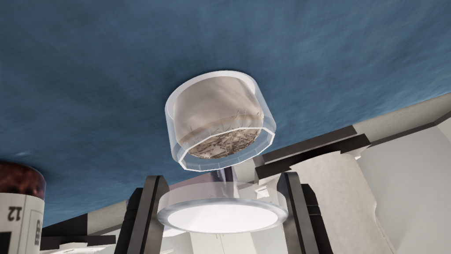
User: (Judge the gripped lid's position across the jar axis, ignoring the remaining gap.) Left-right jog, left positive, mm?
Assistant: -10 mm
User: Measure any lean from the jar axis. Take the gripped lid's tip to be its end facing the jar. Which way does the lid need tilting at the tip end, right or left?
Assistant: Left
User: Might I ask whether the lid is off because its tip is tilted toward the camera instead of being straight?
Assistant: No
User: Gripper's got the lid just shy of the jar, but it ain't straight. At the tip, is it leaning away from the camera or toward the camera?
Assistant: Away
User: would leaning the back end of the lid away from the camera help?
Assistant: yes
